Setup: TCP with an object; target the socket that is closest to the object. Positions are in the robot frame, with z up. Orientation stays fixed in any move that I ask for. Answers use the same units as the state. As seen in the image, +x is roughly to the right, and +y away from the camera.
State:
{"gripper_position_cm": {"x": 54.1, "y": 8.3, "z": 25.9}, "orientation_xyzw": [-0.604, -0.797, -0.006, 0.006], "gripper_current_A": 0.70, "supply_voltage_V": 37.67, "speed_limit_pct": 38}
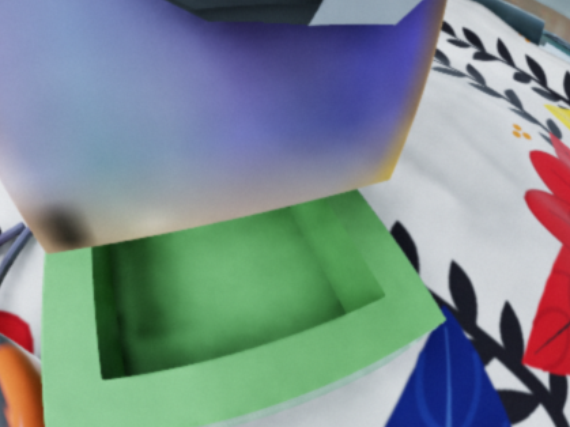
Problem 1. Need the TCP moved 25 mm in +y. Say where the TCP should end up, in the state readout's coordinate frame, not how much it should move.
{"x": 54.1, "y": 10.8, "z": 25.9}
